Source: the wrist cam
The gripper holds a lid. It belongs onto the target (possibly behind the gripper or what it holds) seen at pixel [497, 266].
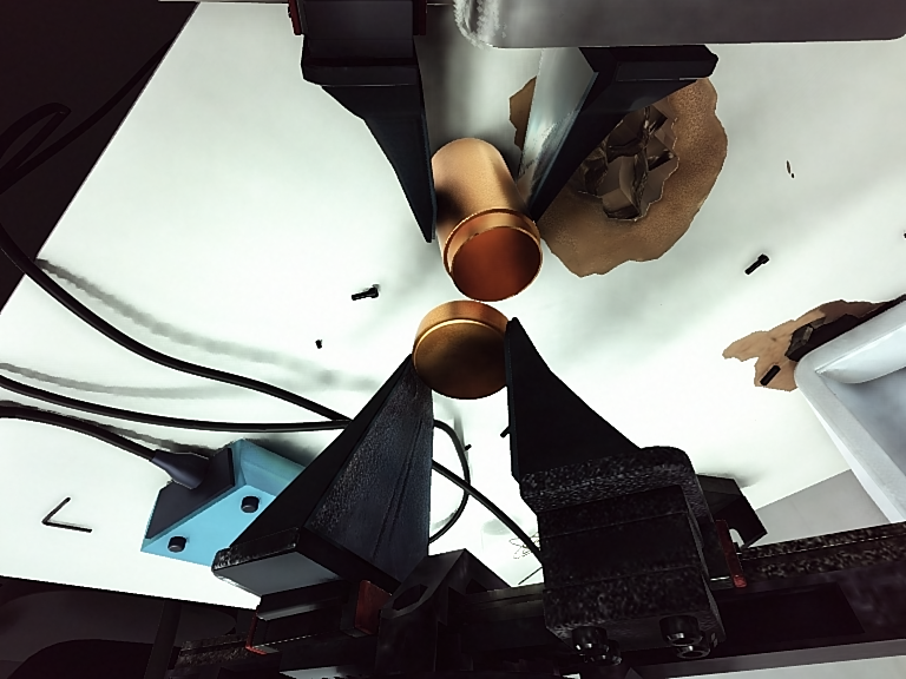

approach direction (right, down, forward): [-0.15, -0.70, 0.70]
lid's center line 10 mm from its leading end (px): (464, 362)
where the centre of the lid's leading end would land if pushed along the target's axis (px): (458, 312)
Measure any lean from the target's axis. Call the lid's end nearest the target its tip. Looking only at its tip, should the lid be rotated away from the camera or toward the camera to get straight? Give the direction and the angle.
Toward the camera, 12°
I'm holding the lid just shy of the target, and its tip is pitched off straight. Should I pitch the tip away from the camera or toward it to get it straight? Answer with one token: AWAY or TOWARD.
TOWARD
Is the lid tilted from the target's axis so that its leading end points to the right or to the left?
right
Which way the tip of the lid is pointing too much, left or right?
It points too much to the right.
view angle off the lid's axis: 37 deg
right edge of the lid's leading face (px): (516, 333)
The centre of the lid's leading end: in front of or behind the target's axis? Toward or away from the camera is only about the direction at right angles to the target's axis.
behind
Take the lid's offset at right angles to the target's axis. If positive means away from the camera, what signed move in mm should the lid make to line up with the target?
-14.6 mm
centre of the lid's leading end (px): (466, 342)
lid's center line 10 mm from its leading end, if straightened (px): (471, 365)
